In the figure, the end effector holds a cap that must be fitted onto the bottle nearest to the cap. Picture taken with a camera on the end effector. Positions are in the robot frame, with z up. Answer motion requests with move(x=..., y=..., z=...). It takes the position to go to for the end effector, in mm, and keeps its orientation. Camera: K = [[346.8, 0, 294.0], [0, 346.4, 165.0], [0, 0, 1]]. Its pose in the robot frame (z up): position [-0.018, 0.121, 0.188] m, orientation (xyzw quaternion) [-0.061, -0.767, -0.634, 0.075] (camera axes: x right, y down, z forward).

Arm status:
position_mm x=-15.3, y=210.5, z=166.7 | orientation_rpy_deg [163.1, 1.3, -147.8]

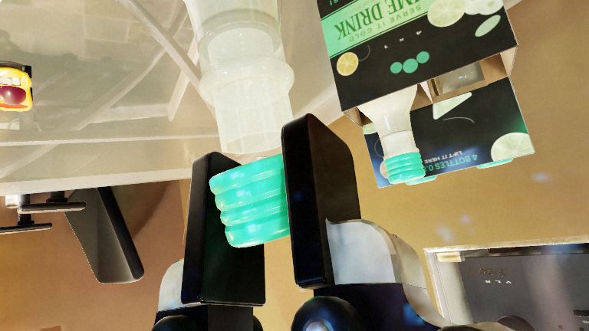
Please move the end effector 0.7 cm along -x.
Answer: move(x=-22.3, y=210.5, z=166.7)
